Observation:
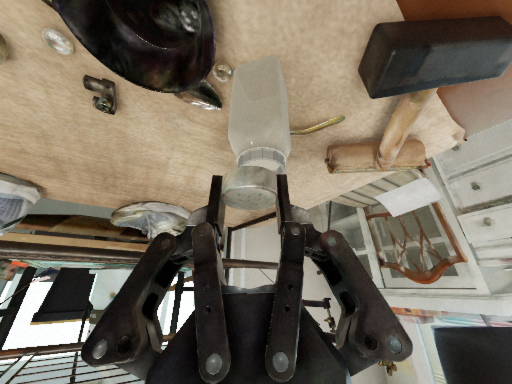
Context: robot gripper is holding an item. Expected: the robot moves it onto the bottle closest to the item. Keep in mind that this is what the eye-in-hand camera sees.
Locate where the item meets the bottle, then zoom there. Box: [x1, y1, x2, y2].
[180, 120, 320, 260]
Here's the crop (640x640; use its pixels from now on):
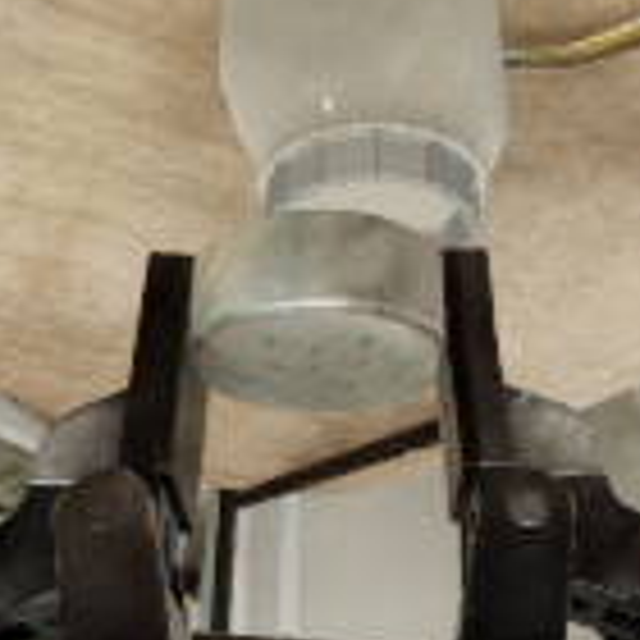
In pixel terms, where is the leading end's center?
[319, 278]
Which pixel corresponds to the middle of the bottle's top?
[372, 236]
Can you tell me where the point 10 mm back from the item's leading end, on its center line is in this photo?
[319, 333]
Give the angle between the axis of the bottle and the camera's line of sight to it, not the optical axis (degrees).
58.7 degrees
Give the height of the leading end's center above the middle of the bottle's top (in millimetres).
7.9 mm
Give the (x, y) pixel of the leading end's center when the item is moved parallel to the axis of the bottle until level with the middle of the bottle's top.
[320, 235]
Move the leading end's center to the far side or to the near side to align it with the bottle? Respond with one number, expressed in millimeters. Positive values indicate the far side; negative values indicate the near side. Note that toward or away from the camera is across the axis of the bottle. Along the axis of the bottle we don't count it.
0.2
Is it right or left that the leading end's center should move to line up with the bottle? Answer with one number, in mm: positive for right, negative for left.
8.6
